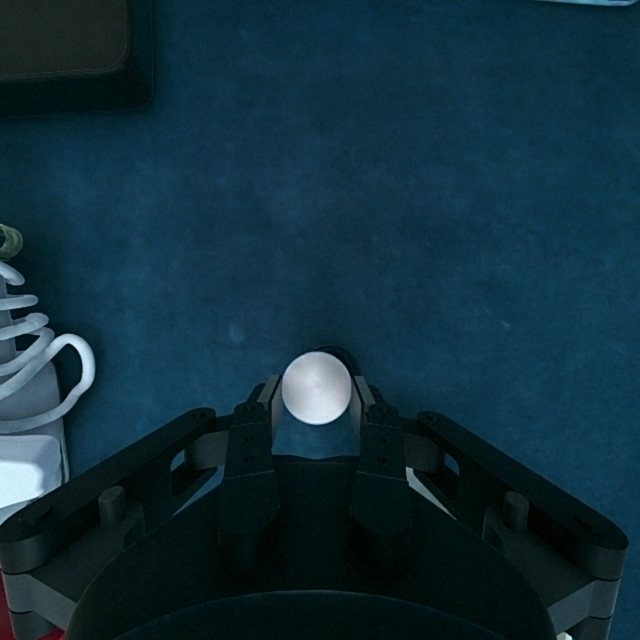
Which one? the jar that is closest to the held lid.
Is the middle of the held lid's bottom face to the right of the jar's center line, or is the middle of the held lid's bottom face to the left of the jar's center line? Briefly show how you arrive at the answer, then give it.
Leading end at (316, 384), jar at (330, 379)
Gap along the axis ≈ 3.4 mm
Pushed straight on, it lands at (316, 383)
Its miss has a component of 13.5 px to the left
Scale that way ≈ 1.62 px/mm
Offset = 13.5 / 1.62 = 8.3 mm
So: left
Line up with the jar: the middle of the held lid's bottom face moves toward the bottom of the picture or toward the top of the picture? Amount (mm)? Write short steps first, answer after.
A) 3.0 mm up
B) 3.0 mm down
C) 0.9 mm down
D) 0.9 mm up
Leading end at (316, 384), jar at (330, 379)
Gap along the axis ≈ 3.4 mm
Pushed straight on, it lands at (316, 383)
Its miss has a component of 4.9 px toward the bottom of the picture
Scale that way ≈ 1.65 px/mm
Offset = 4.9 / 1.65 = 3.0 mm
So: A
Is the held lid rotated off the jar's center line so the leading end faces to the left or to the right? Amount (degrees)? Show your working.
Leading end at (316, 384)
10 mm back along its center line: (316, 387)
If it were straight, that would be at (316, 387)
The difference has a component of 0.2 px to the right
At about 1.76 px/mm, that's 0.2 / 1.76 = 0.1 mm
Its back end leans asin(0.1 / 10) = 1° that way, so its leading end points to the left
So: left, 1 deg
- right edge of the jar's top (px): (359, 379)
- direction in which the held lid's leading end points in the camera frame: [-0.01, 0.09, 1.00]
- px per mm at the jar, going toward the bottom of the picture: 1.6
